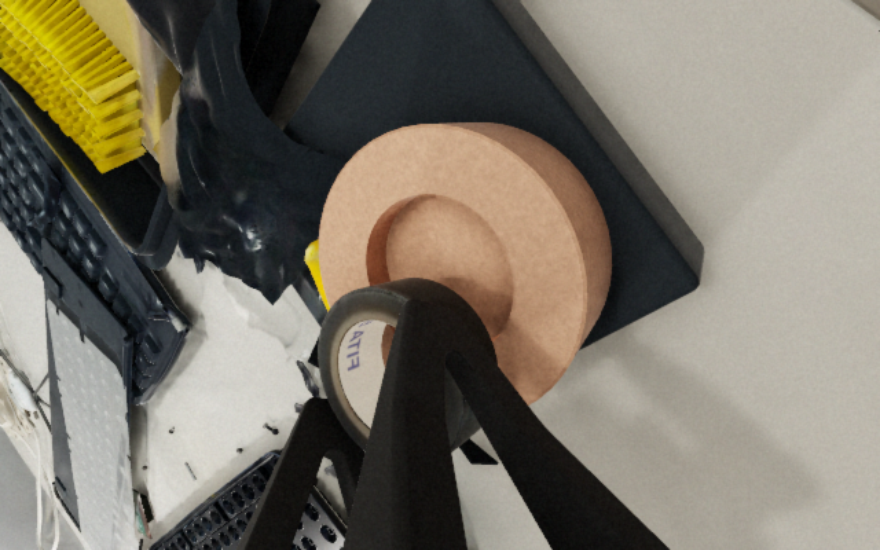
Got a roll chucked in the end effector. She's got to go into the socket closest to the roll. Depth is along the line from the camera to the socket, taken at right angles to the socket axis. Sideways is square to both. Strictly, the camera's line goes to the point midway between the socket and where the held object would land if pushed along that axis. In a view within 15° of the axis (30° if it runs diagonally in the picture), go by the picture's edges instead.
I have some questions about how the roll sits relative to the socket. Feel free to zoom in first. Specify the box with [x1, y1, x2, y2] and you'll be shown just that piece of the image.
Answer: [210, 10, 750, 550]
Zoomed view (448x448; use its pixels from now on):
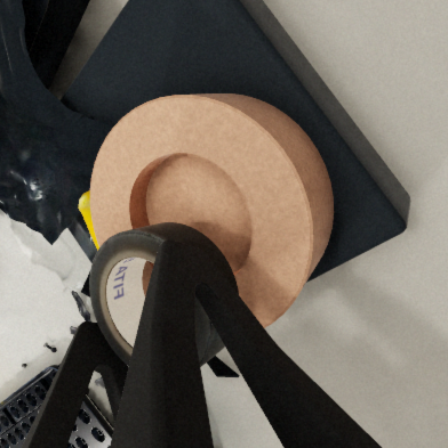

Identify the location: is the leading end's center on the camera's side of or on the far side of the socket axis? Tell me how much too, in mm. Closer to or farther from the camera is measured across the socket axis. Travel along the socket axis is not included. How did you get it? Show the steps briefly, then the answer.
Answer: Leading end at (175, 294), socket at (184, 226)
Gap along the axis ≈ 10.6 mm
Pushed straight in, it lands at (190, 282)
Its miss has a component of 26.8 px away from the camera
Scale that way ≈ 2.18 px/mm
Offset = 26.8 / 2.18 = 12.3 mm
=> far side, 12.3 mm

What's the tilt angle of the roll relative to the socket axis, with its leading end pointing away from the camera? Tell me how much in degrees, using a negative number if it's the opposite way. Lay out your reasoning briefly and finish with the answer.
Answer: Leading end at (175, 294)
10 mm back along its center line: (157, 304)
If it were straight, that would be at (159, 307)
The difference has a component of 0.1 px away from the camera
At about 2.19 px/mm, that's 0.1 / 2.19 = 0.0 mm
Its back end leans asin(0.0 / 10) = 0° that way
=> 0

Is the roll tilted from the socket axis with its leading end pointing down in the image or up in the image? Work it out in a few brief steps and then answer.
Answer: Leading end at (175, 294)
10 mm back along its center line: (157, 304)
If it were straight, that would be at (159, 307)
The difference has a component of 4.1 px up in the image
At about 3.06 px/mm, that's 4.1 / 3.06 = 1.3 mm
Its back end leans asin(1.3 / 10) = 7° that way, so its leading end points down in the image
=> down

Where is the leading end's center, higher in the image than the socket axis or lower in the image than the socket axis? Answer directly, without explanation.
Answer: lower

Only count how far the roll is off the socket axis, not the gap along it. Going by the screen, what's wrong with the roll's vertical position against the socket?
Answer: It's low
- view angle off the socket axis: 36°
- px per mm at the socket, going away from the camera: 2.3
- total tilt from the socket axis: 8°
